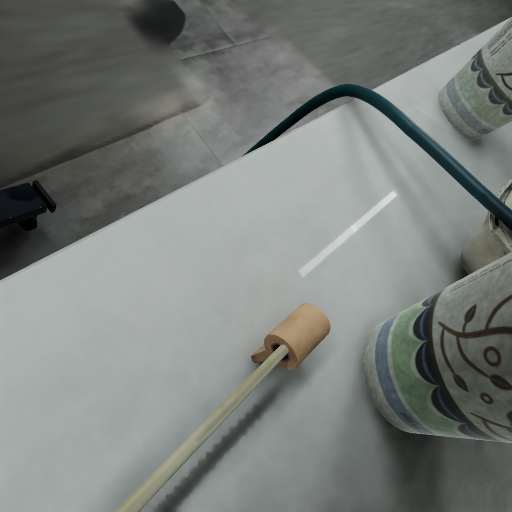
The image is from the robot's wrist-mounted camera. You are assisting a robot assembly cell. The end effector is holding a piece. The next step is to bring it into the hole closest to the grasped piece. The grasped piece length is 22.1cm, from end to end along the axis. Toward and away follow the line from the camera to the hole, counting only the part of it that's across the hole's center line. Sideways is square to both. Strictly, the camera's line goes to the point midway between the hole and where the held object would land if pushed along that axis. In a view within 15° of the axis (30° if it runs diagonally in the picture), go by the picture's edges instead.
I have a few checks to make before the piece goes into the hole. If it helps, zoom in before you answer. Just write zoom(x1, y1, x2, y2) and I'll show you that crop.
zoom(250, 300, 350, 400)
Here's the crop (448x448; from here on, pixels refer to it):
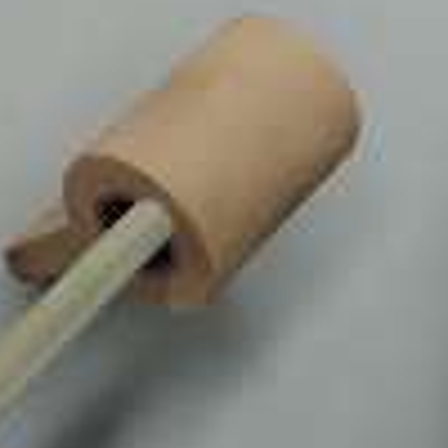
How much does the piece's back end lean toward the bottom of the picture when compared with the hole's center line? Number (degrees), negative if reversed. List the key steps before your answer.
Leading end at x=159, y=213
10 mm back along its center line: x=85, y=289
If it were straight, that would be at x=86, y=284
The difference has a component of 3.1 px toward the bottom of the picture
At about 12.31 px/mm, that's 3.1 / 12.31 = 0.3 mm
Its back end leans asin(0.3 / 10) = 2° that way, so its leading end points toward the top of the picture
Answer: 2
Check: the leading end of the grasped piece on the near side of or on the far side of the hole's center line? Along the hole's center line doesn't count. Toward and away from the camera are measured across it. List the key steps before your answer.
Leading end at x=159, y=213, hole at x=135, y=234
Gap along the axis ≈ 1.3 mm
Pushed straight in, it lands at x=168, y=205
Its miss has a component of 43.8 px to the near side
Scale that way ≈ 6.2 px/mm
Offset = 43.8 / 6.2 = 7.1 mm
Answer: Near side
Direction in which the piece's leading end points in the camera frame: [0.65, -0.51, 0.57]
